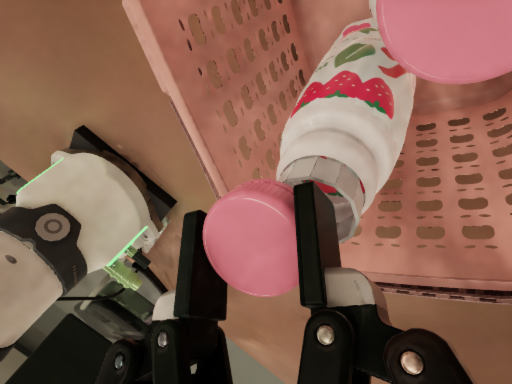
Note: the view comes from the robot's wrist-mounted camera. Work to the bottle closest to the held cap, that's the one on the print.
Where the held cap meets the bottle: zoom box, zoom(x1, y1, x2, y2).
zoom(150, 60, 430, 340)
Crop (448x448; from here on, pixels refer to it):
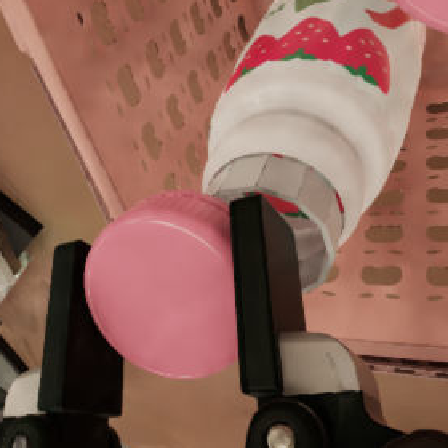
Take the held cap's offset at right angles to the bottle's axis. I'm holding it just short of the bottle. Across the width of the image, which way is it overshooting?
To the left.
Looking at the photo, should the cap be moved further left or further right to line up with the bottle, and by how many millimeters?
Further right, 12.7 mm
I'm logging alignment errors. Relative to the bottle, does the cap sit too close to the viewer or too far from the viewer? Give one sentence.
It sits too far from the viewer.
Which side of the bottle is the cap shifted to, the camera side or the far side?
The far side, 8.8 mm.
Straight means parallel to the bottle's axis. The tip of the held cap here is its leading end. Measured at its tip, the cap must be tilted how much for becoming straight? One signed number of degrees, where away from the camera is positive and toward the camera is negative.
-18°
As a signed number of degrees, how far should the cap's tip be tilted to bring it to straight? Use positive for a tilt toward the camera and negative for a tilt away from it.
+18°
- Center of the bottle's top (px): (258, 247)
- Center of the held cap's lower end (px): (187, 271)
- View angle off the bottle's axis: 43 deg
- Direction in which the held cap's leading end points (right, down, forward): [0.36, -0.29, 0.88]
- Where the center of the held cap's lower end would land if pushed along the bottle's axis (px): (199, 248)
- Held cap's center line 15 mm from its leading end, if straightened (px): (163, 317)
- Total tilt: 19 deg
